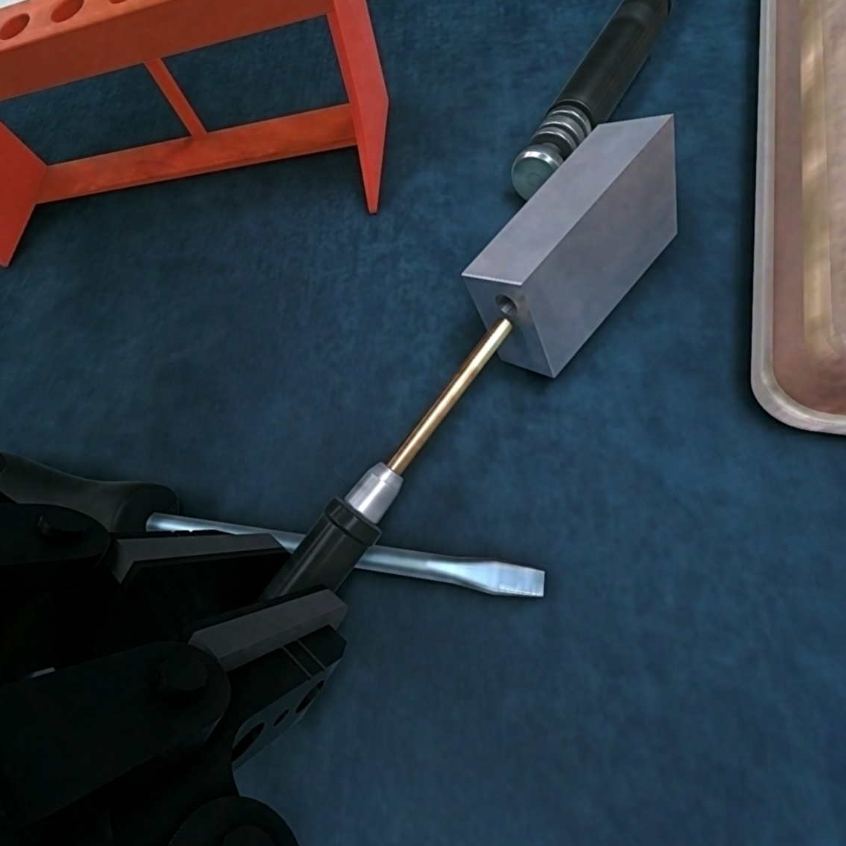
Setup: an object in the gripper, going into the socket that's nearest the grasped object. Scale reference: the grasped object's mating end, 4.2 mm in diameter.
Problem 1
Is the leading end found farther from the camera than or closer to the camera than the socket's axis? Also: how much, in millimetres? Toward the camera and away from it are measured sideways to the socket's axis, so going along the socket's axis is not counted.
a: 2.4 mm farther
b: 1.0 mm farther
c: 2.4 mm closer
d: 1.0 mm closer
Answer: a
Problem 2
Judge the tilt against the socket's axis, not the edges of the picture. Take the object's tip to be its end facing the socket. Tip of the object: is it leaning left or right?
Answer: Left.
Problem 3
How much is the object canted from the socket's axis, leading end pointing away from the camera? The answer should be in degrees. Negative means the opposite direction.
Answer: -1
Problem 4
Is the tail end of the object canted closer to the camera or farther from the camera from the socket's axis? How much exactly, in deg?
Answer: Farther, 1 degree
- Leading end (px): [507, 320]
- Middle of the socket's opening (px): [506, 305]
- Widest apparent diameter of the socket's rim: 27 px
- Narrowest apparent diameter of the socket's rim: 14 px
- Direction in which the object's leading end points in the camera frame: [0.61, -0.79, 0.09]
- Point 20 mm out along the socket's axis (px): [450, 368]
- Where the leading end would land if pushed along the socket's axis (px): [510, 316]
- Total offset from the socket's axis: 3.5 mm
